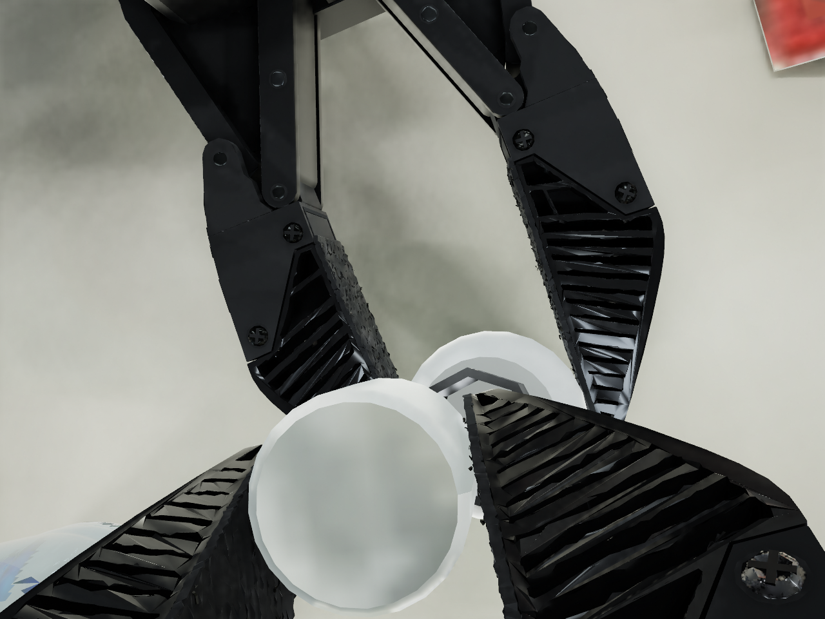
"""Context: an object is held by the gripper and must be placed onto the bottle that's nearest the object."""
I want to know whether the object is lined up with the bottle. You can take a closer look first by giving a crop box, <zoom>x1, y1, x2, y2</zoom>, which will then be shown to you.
<zoom>190, 119, 690, 619</zoom>
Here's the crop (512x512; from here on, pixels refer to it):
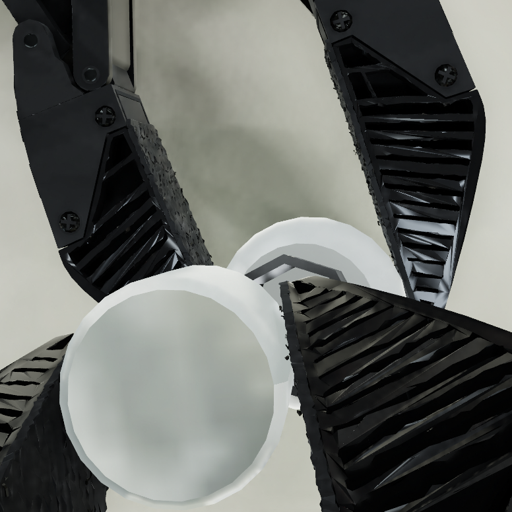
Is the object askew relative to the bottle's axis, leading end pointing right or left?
Left
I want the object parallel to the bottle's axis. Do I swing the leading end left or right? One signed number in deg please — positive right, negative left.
3
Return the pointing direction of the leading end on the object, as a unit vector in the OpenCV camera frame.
[0.12, 0.04, 0.99]
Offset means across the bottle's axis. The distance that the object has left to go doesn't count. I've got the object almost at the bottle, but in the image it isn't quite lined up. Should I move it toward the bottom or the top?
top
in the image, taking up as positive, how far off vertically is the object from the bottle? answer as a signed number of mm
-4.4 mm
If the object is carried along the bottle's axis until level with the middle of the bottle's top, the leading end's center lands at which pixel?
(214, 352)
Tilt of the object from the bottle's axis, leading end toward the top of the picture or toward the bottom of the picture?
Up
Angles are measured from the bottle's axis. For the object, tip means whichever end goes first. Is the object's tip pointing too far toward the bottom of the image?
No
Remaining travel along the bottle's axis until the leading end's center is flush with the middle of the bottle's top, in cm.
Unclear when looking along the axis: about 0.00 to 1.20 cm. A side view would settle it.
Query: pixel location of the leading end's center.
(203, 357)
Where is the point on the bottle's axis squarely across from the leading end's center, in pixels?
(283, 327)
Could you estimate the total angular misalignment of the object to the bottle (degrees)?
5
